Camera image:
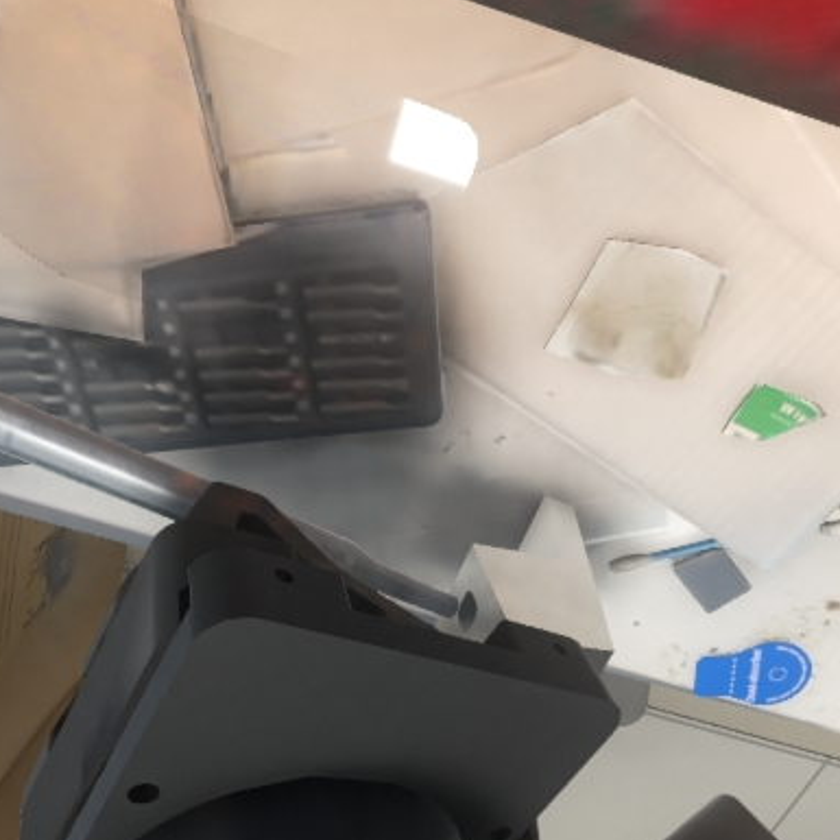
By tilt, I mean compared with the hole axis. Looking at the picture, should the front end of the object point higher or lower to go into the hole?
higher
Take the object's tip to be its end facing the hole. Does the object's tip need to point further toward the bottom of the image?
No
